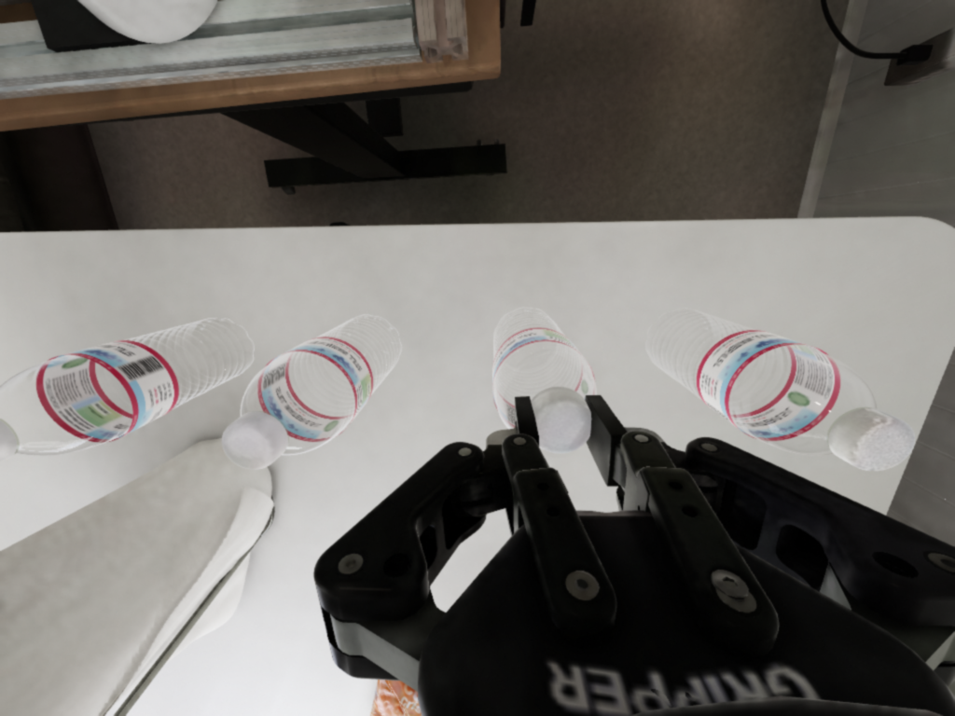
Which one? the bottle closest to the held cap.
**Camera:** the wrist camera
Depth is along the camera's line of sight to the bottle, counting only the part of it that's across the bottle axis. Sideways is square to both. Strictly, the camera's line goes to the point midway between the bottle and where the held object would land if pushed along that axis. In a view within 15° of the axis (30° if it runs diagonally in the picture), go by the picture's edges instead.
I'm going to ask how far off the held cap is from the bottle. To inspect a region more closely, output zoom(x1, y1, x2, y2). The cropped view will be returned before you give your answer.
zoom(470, 300, 640, 470)
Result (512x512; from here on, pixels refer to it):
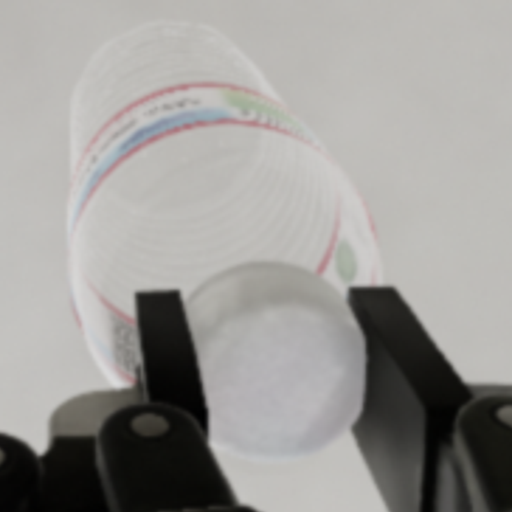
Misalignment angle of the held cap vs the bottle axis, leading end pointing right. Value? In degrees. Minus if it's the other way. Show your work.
Leading end at (262, 346)
10 mm back along its center line: (273, 376)
If it were straight, that would be at (274, 377)
The difference has a component of 0.5 px left
At about 7.04 px/mm, that's 0.5 / 7.04 = 0.1 mm
Its tail end leans asin(0.1 / 10) = 1° that way, so its leading end points right
Final answer: 1
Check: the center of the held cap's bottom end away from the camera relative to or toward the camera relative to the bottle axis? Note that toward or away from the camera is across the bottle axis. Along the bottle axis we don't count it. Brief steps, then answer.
Leading end at (262, 346), bottle at (271, 415)
Gap along the axis ≈ 1.7 mm
Pushed straight on, it lands at (260, 341)
Its miss has a component of 74.1 px toward the camera
Scale that way ≈ 5.72 px/mm
Offset = 74.1 / 5.72 = 13.0 mm
Final answer: Toward
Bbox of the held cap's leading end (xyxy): [169, 259, 356, 428]
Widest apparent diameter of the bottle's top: 144 px
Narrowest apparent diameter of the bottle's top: 124 px
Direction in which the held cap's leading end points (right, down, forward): [0.06, -0.28, 0.96]
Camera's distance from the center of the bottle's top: 17.7 cm
